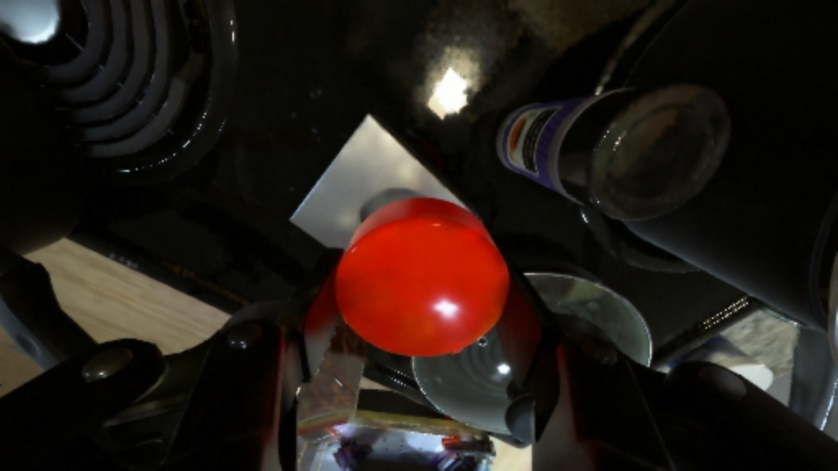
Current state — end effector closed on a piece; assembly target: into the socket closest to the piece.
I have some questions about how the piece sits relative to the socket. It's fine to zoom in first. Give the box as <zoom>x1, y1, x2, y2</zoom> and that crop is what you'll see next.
<zoom>310, 90, 580, 360</zoom>
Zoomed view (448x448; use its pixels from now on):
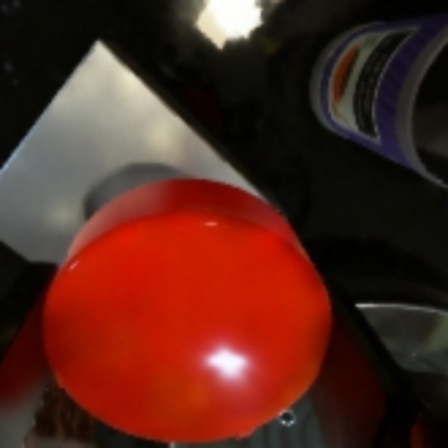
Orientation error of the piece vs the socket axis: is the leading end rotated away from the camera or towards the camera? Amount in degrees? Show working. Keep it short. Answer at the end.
Leading end at (184, 286)
20 mm back along its center line: (185, 339)
If it were straight, that would be at (185, 339)
The difference has a component of 0.8 px away from the camera
At about 4.13 px/mm, that's 0.8 / 4.13 = 0.2 mm
Its back end leans asin(0.2 / 20) = 1° that way, so its leading end points towards the camera
Final answer: 1° towards
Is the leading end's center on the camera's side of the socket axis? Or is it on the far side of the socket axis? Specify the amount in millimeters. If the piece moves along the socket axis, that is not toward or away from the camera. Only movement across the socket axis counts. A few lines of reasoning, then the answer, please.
Leading end at (184, 286), socket at (147, 228)
Gap along the axis ≈ 70.6 mm
Pushed straight in, it lands at (184, 194)
Its miss has a component of 38.8 px towards the camera
Scale that way ≈ 2.32 px/mm
Offset = 38.8 / 2.32 = 16.7 mm
Final answer: 16.7 mm to the camera's side
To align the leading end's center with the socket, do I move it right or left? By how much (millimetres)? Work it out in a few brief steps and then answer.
Leading end at (184, 286), socket at (147, 228)
Gap along the axis ≈ 70.6 mm
Pushed straight in, it lands at (184, 194)
Its miss has a component of 32.9 px right
Scale that way ≈ 2.48 px/mm
Offset = 32.9 / 2.48 = 13.3 mm
Final answer: 13.3 mm left
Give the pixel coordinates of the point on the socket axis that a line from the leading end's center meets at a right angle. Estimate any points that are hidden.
(125, 336)
